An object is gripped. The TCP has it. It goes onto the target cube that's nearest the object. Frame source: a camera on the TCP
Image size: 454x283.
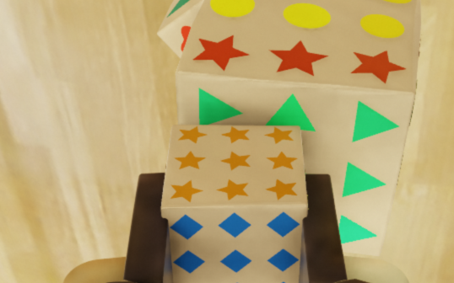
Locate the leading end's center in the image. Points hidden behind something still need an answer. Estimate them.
(236, 174)

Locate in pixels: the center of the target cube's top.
(286, 173)

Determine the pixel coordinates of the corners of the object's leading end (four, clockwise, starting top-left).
(171, 123), (300, 123), (295, 220), (178, 221)

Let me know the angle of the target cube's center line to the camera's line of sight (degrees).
43 degrees

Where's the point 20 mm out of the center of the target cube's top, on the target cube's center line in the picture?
(275, 231)

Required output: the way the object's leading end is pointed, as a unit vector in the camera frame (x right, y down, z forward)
[-0.03, -0.61, 0.79]

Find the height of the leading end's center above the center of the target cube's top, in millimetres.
6 mm

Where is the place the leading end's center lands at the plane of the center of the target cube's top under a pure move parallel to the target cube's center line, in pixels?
(240, 157)

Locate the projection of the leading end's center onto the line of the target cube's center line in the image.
(282, 191)

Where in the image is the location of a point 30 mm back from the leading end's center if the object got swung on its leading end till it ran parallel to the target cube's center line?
(212, 268)

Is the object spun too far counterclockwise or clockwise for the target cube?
Counterclockwise

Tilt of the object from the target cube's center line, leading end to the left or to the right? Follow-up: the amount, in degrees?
left, 9 degrees

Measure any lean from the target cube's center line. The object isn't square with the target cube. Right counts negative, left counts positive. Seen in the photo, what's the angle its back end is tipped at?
-9°

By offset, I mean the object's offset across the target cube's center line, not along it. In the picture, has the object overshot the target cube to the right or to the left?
It has overshot to the left.

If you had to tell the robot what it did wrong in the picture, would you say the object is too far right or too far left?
I'd say it's too far left.

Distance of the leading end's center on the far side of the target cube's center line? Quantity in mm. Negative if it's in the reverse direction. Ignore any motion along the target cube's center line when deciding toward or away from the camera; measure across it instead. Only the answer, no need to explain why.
-2

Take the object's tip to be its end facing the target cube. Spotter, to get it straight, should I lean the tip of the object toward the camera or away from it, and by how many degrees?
Toward the camera, 7°

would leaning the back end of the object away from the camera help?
yes
